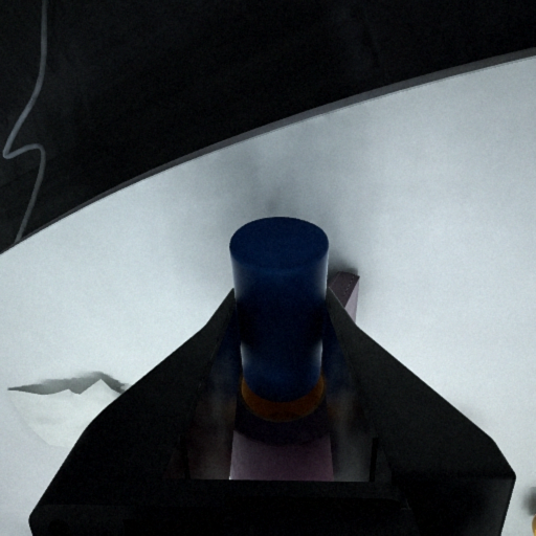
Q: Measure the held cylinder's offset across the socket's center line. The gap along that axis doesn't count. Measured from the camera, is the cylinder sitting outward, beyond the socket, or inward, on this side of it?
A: Outward

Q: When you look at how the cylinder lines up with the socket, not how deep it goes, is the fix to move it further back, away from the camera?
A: No

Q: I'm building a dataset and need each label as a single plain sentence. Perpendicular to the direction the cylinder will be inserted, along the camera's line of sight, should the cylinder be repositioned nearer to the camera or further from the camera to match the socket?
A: It should be repositioned nearer to the camera.

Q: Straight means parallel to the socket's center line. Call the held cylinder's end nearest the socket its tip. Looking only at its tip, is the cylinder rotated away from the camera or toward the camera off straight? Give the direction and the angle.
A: Away from the camera, 4°
